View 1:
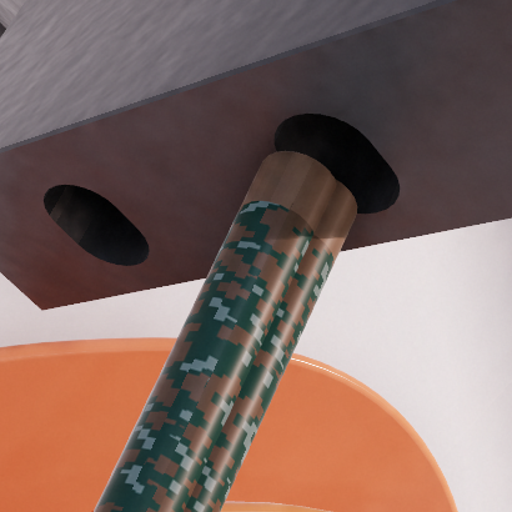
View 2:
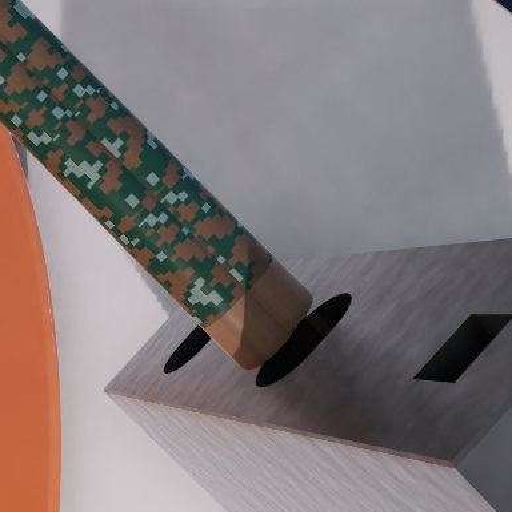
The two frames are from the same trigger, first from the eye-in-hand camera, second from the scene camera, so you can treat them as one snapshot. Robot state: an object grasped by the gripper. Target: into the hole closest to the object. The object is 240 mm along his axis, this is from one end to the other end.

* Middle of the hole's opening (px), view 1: (336, 165)
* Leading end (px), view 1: (311, 185)
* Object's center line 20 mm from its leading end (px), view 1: (249, 317)
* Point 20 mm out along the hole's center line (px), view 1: (276, 297)
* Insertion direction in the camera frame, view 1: [0.36, -0.78, 0.52]
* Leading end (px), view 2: (280, 335)
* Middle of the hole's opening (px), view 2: (302, 339)
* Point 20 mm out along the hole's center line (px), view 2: (198, 231)
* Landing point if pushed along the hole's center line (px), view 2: (288, 343)
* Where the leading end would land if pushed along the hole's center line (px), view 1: (315, 175)
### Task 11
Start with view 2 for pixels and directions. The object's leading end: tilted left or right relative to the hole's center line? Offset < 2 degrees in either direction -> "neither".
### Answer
neither
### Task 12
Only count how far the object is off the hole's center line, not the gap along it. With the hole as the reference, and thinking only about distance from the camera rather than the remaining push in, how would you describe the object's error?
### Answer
Further from the camera than the target
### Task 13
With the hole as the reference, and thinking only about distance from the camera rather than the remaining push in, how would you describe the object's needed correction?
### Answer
Closer to the camera
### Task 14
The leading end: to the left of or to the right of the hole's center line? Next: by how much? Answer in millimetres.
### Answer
1.7 mm left
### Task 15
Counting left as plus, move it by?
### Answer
-1.7 mm
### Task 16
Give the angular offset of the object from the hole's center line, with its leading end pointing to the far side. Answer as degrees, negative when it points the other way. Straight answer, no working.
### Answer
-1
